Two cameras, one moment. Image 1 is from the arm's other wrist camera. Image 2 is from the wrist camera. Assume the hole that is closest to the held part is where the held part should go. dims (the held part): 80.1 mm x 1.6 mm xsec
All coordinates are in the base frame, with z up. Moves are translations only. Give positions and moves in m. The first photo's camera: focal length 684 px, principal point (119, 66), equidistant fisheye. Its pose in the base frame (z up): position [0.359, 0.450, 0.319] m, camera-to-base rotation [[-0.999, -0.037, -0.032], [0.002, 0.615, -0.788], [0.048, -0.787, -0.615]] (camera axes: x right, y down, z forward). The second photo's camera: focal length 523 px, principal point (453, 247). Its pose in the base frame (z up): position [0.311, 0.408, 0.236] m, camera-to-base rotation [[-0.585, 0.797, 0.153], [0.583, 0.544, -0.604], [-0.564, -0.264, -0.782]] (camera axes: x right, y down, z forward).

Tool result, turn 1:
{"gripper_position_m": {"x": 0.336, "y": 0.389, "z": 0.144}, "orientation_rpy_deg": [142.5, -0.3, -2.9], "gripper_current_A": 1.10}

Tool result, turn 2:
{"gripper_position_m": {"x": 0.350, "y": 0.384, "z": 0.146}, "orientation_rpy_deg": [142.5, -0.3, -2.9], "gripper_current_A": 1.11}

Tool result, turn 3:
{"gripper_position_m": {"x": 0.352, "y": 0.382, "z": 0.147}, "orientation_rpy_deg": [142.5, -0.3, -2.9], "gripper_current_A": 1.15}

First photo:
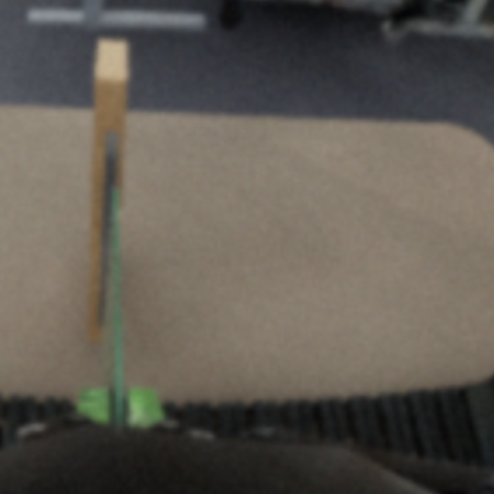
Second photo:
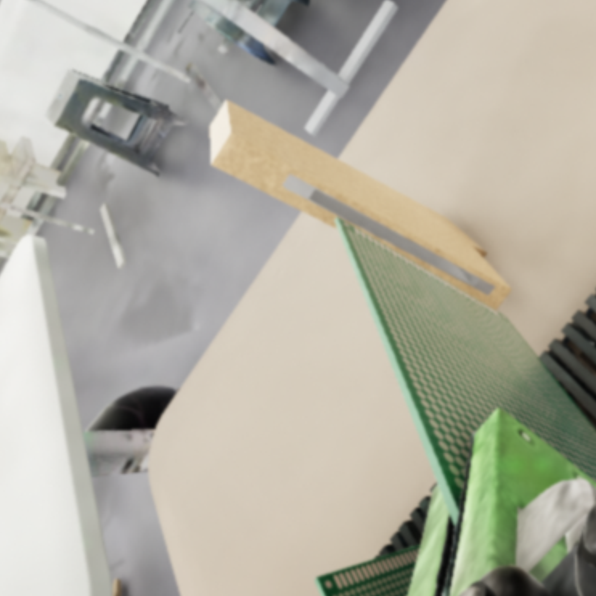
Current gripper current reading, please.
1.15 A
